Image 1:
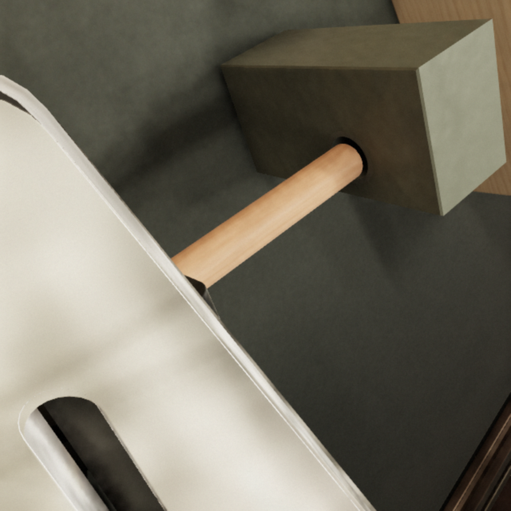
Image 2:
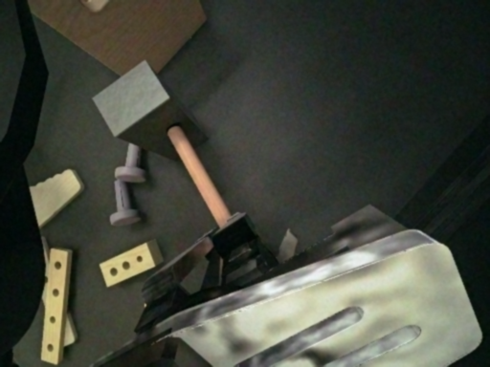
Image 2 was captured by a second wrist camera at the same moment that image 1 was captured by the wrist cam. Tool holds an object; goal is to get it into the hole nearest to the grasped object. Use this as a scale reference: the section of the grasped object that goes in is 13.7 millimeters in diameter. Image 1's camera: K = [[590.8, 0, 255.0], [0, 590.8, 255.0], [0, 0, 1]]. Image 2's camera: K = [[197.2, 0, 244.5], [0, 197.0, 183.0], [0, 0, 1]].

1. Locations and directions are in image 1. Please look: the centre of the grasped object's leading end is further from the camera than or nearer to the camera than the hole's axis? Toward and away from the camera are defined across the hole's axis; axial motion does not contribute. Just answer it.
nearer
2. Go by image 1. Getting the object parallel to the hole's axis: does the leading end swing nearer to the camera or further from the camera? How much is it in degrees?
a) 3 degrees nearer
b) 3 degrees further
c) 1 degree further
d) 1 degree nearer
a
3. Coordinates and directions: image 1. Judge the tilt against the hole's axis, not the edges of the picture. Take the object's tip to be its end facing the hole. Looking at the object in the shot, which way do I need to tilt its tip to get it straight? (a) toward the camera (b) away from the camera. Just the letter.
a
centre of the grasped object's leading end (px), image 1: (349,159)
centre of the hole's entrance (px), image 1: (349,158)
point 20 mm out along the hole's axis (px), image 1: (311,185)
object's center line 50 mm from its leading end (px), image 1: (251,229)
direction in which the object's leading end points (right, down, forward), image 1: [0.71, -0.53, 0.47]
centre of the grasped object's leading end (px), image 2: (174,130)
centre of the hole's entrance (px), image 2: (175,128)
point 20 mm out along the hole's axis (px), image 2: (186,146)
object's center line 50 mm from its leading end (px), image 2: (199,175)
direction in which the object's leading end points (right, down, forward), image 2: [-0.51, -0.84, 0.18]
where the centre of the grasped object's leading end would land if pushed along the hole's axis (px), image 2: (173,128)
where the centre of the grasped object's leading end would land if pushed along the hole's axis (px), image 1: (353,156)
